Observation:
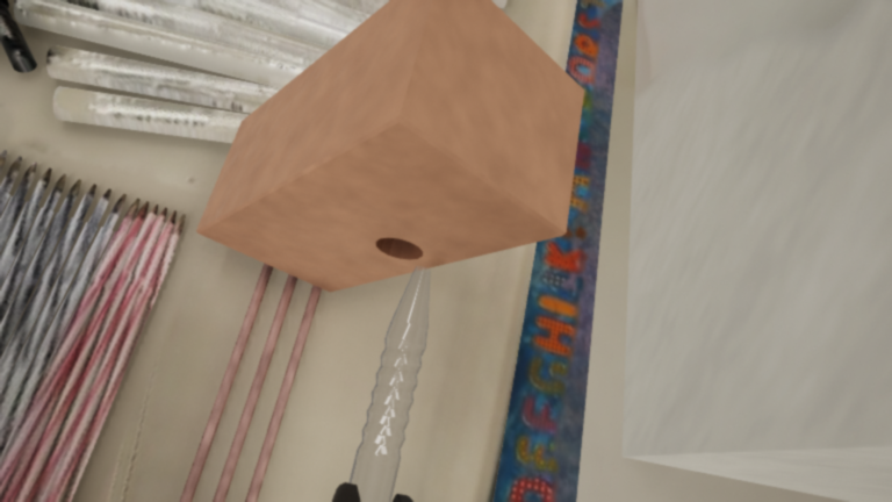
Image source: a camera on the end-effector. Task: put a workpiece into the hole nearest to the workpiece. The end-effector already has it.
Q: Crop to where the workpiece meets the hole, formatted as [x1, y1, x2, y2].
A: [320, 180, 520, 380]
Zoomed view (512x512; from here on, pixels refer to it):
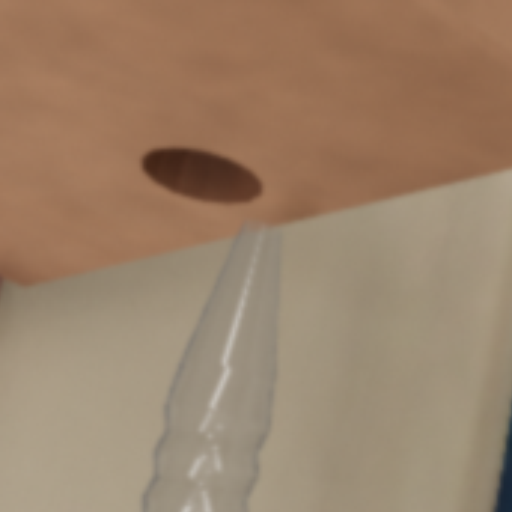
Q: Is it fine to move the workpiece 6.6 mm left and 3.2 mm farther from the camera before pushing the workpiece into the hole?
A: Not yet. Tilt the workpiece's tail end 5 degrees closer to the camera, pivoting on its leading end. Then make that move, and slide it straight in.
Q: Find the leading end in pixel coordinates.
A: (262, 227)
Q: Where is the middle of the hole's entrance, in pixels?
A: (201, 176)
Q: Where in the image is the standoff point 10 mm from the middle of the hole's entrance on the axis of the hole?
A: (177, 274)
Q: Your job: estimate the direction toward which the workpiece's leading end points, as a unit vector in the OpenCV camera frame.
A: [0.21, -0.93, 0.31]
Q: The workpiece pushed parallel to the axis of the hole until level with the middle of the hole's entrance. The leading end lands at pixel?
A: (273, 180)
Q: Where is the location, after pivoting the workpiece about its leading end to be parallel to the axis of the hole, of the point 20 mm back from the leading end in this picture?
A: (213, 438)
